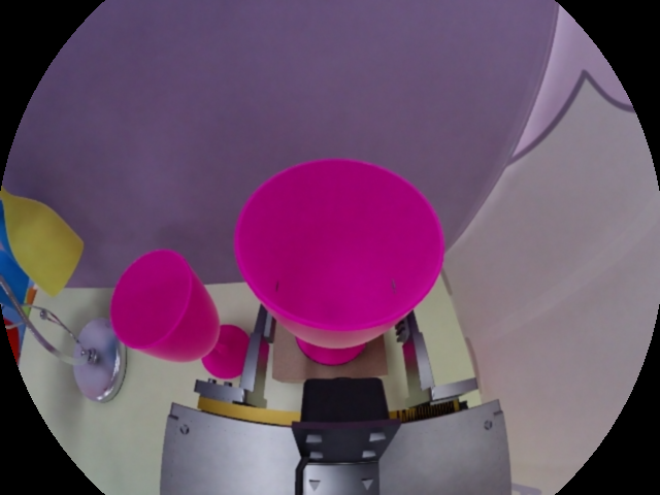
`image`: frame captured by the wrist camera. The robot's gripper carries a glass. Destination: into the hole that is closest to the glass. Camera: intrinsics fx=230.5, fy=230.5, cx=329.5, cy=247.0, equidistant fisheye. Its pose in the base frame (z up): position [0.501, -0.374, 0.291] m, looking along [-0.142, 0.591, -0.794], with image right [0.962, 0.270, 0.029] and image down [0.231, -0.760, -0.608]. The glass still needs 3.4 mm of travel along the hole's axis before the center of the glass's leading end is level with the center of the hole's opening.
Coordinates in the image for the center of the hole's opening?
(331, 329)
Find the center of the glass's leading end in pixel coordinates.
(332, 328)
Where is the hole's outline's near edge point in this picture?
(327, 365)
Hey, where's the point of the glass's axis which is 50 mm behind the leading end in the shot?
(333, 314)
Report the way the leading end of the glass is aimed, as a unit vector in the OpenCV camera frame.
[-0.01, 0.55, 0.84]
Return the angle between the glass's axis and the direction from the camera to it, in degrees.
13 degrees
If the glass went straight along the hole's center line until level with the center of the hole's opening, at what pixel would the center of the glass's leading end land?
(332, 329)
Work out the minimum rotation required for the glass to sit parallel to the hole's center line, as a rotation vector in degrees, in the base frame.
[-4, 0, 0]
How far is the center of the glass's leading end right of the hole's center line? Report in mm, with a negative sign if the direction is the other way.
0.1
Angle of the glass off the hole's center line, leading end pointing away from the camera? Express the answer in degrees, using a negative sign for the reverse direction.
4
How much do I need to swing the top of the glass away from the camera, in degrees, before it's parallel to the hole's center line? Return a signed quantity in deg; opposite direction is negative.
4
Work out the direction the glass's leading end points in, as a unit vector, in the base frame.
[0.00, 0.07, -1.00]
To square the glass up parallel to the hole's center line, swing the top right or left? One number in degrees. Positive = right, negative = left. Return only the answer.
0
